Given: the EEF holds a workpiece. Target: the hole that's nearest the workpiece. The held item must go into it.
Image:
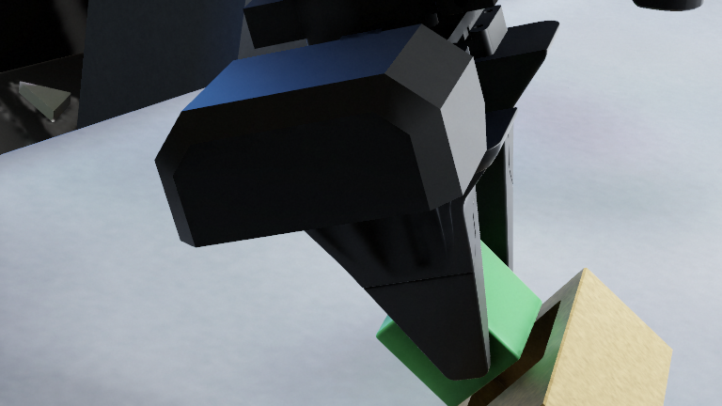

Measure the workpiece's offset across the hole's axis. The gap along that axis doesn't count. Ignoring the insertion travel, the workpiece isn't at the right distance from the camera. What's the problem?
It's too far from the camera.
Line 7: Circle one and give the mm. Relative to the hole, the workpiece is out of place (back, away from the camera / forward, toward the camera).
Back, away from the camera, 3 mm
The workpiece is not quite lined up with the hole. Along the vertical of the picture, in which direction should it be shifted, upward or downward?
Upward
